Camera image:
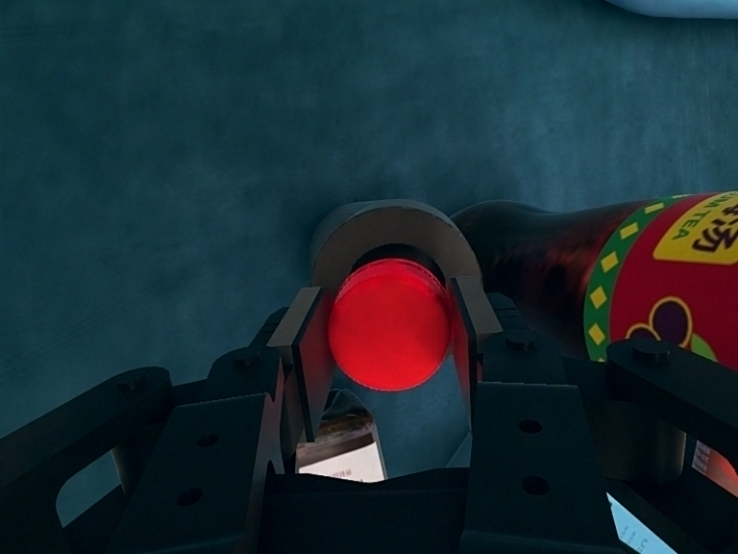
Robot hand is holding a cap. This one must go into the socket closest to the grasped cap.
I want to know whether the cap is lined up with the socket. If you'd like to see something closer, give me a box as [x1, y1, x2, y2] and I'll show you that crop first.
[300, 200, 510, 410]
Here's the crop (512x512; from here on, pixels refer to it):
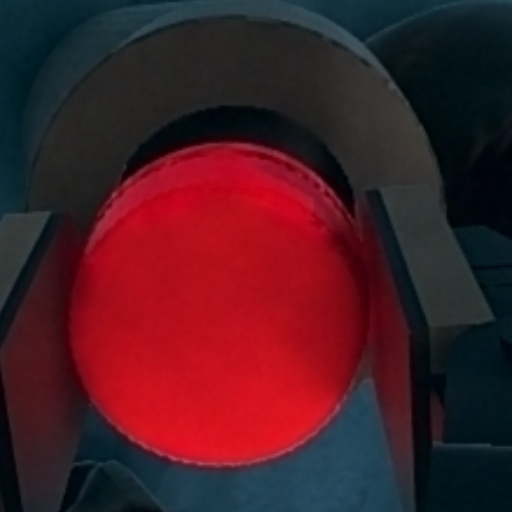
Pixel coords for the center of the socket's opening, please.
(232, 228)
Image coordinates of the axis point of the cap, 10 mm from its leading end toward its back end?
(222, 311)
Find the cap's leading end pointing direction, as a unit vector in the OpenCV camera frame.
[0.06, -0.26, 0.96]
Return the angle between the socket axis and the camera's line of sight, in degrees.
15
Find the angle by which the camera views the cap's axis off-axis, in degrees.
19
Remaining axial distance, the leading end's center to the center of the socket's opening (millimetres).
Can't tell exactly from nearly end-on: probably 8 to 24 mm. A look from the side would settle it.
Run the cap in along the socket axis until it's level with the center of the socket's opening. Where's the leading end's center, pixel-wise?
(231, 230)
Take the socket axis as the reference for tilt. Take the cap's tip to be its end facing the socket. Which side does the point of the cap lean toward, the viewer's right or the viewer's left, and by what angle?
The viewer's left, 2°
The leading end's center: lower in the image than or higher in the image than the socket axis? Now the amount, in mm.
0.3 mm lower
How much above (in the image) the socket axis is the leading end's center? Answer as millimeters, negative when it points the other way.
-0.3
